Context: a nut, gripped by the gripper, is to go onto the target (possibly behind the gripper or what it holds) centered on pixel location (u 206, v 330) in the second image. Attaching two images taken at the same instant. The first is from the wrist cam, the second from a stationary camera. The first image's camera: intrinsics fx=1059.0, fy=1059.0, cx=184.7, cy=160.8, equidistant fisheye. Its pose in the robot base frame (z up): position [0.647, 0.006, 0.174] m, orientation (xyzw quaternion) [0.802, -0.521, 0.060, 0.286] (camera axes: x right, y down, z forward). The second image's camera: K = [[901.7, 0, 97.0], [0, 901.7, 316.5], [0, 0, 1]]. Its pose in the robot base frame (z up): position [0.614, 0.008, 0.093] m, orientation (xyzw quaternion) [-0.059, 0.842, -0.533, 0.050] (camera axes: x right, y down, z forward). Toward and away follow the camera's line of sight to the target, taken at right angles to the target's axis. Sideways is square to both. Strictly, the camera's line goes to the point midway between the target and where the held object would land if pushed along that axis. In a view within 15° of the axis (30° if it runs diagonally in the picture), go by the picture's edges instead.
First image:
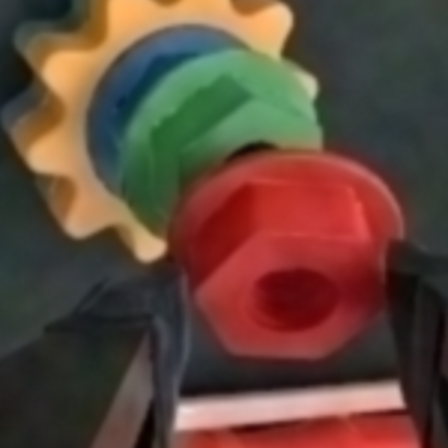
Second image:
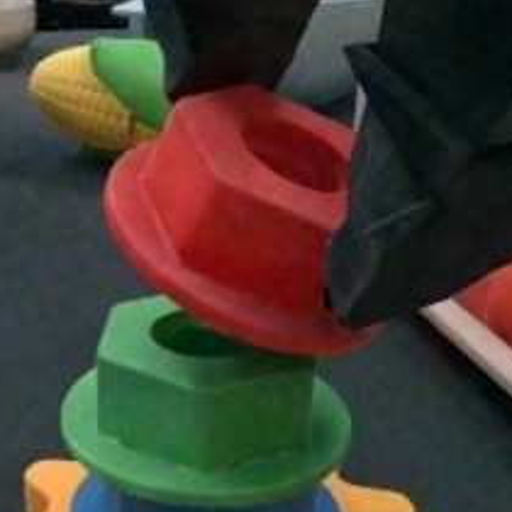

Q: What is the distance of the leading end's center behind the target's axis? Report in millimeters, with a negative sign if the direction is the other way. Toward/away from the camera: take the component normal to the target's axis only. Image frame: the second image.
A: +3

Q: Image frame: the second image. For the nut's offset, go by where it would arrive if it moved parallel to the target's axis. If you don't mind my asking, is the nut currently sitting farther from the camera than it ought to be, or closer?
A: farther

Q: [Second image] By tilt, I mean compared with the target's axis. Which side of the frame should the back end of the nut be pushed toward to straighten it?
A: Left

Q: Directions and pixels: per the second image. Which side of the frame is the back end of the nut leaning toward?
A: Right

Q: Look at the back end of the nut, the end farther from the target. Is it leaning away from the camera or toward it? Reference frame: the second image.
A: Toward it
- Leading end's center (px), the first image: (284, 238)
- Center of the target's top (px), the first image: (252, 181)
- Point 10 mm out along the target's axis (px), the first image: (283, 210)
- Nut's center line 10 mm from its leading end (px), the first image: (289, 287)
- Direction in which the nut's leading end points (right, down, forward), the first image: [-0.01, -0.63, 0.78]
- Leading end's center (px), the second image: (245, 244)
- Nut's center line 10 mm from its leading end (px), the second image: (286, 173)
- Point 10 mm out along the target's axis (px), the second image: (209, 249)
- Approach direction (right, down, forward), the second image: [0.02, 0.90, 0.43]
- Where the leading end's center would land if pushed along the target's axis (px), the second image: (241, 322)
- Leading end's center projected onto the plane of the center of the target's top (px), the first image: (254, 209)

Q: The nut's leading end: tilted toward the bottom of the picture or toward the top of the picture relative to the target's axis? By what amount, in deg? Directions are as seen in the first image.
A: Up, 26 degrees

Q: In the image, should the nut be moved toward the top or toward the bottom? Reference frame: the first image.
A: Top
